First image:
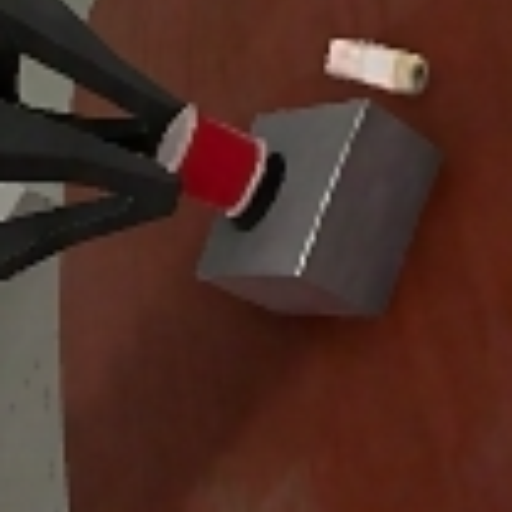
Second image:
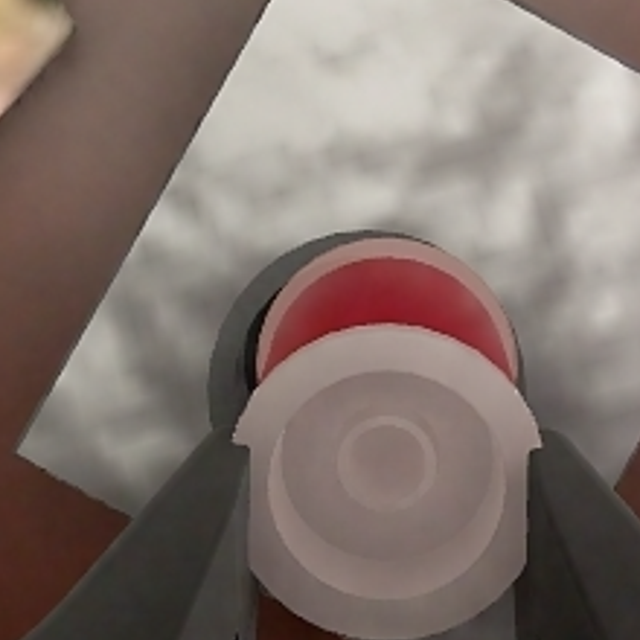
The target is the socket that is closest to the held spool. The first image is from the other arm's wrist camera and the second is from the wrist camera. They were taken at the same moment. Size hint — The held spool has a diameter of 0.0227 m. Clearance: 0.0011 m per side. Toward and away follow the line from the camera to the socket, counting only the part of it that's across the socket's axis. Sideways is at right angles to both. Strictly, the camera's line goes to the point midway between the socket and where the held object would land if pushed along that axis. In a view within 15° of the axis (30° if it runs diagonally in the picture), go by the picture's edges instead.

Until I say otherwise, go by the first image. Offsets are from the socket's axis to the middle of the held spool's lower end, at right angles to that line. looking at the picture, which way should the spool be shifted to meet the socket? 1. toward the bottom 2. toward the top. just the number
1

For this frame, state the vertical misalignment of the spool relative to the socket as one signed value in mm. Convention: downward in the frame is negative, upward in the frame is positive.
+1.6 mm

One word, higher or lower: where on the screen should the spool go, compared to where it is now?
lower

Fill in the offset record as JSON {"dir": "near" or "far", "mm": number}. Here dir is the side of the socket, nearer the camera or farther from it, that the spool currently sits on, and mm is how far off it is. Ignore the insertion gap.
{"dir": "near", "mm": 3.9}

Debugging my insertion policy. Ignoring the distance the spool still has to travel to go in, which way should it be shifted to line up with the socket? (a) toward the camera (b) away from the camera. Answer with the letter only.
b

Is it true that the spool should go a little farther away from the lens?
Yes

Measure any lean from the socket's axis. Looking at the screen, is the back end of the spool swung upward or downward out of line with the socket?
downward

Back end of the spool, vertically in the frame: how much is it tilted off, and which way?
5°, down

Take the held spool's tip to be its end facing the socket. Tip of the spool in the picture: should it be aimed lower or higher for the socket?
lower

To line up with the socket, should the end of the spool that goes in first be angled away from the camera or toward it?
away

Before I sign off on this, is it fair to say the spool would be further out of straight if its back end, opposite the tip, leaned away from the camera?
Yes

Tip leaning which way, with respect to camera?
Toward the camera.
